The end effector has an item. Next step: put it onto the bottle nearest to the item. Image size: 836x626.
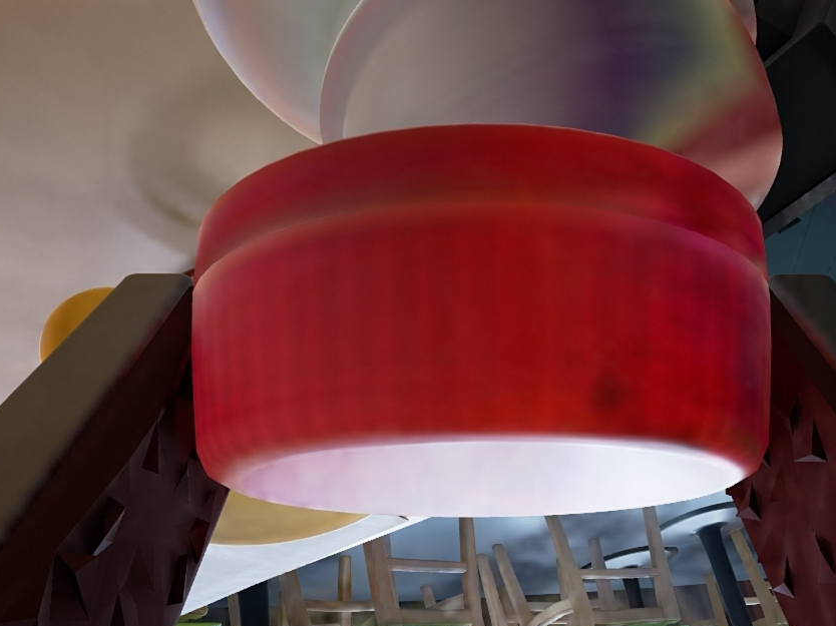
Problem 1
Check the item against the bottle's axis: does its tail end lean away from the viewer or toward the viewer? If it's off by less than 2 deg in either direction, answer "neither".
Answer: away
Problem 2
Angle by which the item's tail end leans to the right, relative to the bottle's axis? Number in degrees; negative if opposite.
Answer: -13
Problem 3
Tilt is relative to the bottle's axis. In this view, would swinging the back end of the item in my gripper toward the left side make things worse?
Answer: Yes
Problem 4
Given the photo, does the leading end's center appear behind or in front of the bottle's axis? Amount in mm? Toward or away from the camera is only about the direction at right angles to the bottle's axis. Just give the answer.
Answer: 6.5 mm in front
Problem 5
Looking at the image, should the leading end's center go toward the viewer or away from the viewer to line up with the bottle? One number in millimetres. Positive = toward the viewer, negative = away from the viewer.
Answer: -6.5
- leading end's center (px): (480, 263)
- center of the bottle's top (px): (574, 215)
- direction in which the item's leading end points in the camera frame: [-0.01, -0.97, 0.25]
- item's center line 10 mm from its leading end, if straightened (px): (509, 377)
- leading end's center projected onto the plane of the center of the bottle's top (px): (464, 198)
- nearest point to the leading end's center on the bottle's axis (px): (594, 276)
